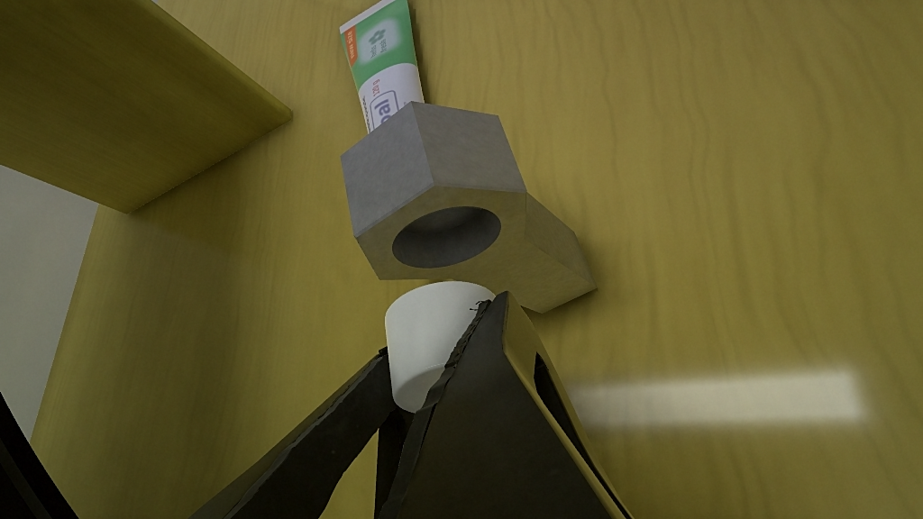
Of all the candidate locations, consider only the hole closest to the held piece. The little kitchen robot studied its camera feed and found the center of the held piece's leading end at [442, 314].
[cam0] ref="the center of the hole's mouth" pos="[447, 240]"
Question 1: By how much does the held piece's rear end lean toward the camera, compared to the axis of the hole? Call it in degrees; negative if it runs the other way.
+10.0
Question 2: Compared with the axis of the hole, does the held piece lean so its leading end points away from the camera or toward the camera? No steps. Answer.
Away
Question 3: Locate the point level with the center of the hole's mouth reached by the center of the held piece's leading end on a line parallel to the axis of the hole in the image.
[425, 244]
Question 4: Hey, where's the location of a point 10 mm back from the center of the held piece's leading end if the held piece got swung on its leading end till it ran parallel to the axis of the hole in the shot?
[453, 357]
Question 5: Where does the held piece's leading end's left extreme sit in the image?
[386, 325]
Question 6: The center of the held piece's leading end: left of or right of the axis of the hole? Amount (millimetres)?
Left, 5.4 mm
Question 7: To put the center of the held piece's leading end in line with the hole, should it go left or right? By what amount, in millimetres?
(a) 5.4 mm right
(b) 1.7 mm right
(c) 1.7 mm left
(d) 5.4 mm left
a
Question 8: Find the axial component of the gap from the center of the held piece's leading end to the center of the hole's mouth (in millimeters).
18.3 mm
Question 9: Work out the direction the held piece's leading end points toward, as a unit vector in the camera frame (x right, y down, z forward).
[-0.16, -0.78, 0.61]
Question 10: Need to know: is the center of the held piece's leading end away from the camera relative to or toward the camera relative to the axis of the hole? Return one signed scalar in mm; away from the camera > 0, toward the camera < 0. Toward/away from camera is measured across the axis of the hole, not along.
-0.5
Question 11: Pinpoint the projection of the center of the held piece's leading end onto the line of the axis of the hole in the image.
[466, 308]
